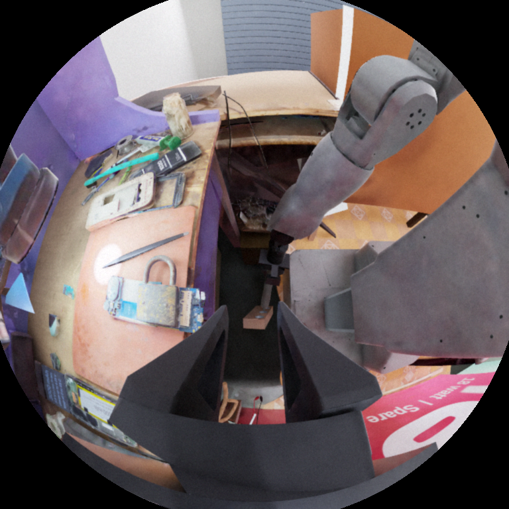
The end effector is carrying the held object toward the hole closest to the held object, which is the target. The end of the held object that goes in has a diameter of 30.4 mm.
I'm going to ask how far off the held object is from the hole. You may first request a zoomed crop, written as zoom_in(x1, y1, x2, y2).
zoom_in(210, 250, 310, 350)
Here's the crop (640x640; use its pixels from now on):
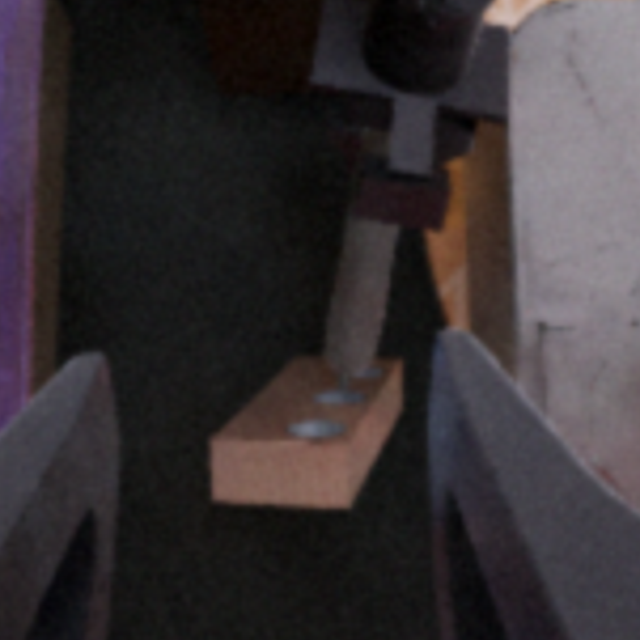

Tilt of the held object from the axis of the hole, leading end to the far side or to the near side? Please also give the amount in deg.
10° to the far side

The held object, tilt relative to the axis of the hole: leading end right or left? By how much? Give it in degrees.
11° left

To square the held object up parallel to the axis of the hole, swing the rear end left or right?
left
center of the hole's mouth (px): (339, 397)
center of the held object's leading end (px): (342, 390)
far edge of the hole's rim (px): (339, 391)
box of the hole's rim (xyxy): [314, 391, 365, 404]
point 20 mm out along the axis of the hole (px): (339, 366)
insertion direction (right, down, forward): [0.02, 1.00, -0.07]
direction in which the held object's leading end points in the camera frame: [-0.16, 0.98, 0.11]

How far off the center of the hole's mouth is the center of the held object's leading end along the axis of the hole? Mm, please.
Unclear from this far: probably 0 to 53 mm. A closer look would settle it.
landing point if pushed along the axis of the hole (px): (342, 398)
